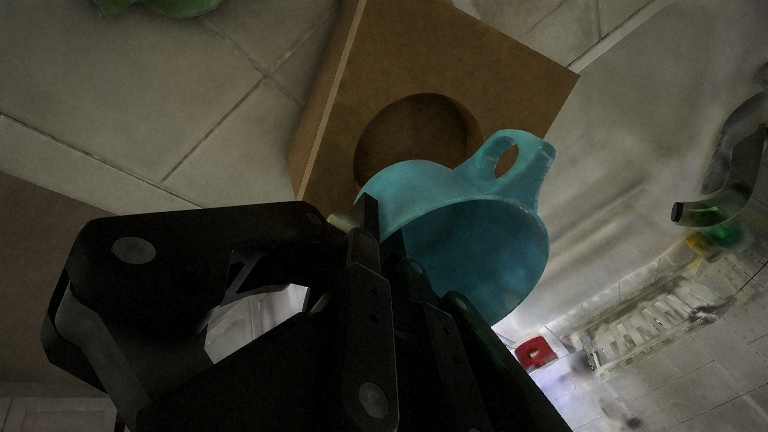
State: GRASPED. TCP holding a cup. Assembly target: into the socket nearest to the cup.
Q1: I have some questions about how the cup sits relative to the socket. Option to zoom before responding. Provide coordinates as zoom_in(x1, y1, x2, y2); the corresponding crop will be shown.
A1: zoom_in(290, 10, 590, 310)
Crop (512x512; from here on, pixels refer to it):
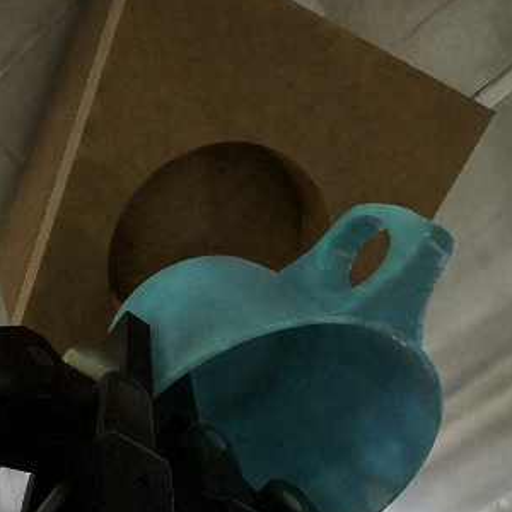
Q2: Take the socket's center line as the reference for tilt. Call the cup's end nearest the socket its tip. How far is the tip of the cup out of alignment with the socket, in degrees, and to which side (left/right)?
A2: 3.4 degrees, left
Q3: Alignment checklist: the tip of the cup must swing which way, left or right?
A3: right
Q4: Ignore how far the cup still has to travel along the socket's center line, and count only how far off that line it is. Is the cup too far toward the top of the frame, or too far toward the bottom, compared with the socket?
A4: Too far toward the bottom
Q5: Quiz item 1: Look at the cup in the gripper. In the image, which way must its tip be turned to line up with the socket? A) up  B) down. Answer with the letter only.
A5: B
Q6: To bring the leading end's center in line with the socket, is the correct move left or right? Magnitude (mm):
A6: 10.0 mm right
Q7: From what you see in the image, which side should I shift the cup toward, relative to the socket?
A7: The right
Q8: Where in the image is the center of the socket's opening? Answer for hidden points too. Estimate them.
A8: [222, 263]
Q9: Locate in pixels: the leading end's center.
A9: [199, 339]
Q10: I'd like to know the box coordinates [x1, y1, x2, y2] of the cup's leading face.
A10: [106, 253, 287, 410]
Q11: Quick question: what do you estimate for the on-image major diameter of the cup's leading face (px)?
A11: 192
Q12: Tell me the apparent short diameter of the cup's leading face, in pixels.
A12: 146
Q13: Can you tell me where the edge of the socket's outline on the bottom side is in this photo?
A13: [217, 364]
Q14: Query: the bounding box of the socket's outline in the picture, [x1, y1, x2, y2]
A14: [107, 141, 331, 365]
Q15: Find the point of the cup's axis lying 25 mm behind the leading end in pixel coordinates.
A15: [223, 384]
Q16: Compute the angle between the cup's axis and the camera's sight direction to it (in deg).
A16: 40.3
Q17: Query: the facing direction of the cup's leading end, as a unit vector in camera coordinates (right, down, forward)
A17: [-0.25, -0.59, 0.77]
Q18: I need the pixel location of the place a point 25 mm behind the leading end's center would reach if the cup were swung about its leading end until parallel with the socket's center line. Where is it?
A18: [219, 375]
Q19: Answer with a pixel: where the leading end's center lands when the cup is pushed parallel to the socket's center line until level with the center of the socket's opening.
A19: [193, 327]
